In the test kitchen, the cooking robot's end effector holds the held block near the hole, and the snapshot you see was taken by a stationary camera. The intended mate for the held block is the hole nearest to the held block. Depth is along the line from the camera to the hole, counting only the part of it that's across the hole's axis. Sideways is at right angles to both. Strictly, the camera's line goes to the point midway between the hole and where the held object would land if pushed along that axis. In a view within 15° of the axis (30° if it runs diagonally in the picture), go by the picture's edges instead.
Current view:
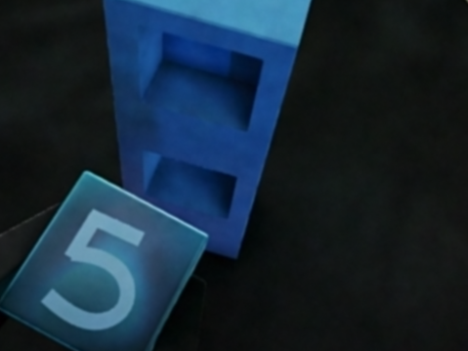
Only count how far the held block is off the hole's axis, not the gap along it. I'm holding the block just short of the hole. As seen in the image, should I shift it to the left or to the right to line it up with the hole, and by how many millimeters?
To the left, 2 mm
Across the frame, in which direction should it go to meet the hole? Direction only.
left
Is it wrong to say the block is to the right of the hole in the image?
No
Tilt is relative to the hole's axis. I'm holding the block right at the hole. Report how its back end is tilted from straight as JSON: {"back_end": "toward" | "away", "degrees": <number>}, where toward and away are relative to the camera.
{"back_end": "away", "degrees": 18.1}
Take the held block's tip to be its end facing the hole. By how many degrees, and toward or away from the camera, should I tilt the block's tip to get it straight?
18.1 degrees, away from the camera.
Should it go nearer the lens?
Yes
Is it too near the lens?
No
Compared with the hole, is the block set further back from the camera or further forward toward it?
Further back
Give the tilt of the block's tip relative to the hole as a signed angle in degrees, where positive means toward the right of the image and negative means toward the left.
+8.1°
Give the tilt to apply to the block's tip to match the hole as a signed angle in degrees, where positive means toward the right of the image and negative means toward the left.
-8.1°
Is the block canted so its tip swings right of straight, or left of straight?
Right
